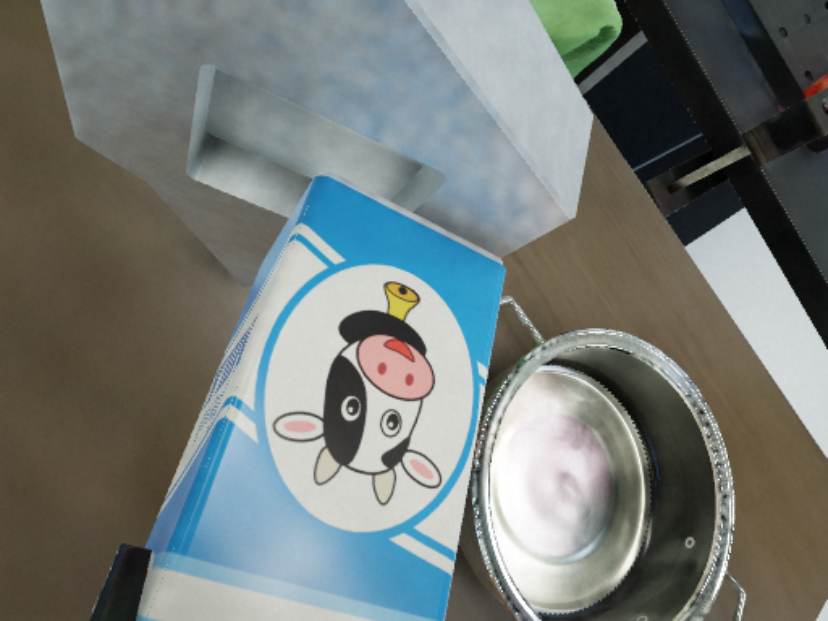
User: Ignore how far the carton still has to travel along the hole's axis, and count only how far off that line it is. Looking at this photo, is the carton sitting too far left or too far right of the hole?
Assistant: It's sitting too far right.

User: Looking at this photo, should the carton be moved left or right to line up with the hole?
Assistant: It should be moved left.

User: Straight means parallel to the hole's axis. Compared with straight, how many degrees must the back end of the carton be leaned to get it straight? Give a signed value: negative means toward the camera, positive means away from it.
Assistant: +10°

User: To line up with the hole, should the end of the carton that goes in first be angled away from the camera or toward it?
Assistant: toward

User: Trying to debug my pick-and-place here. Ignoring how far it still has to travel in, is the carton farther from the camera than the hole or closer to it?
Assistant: Farther
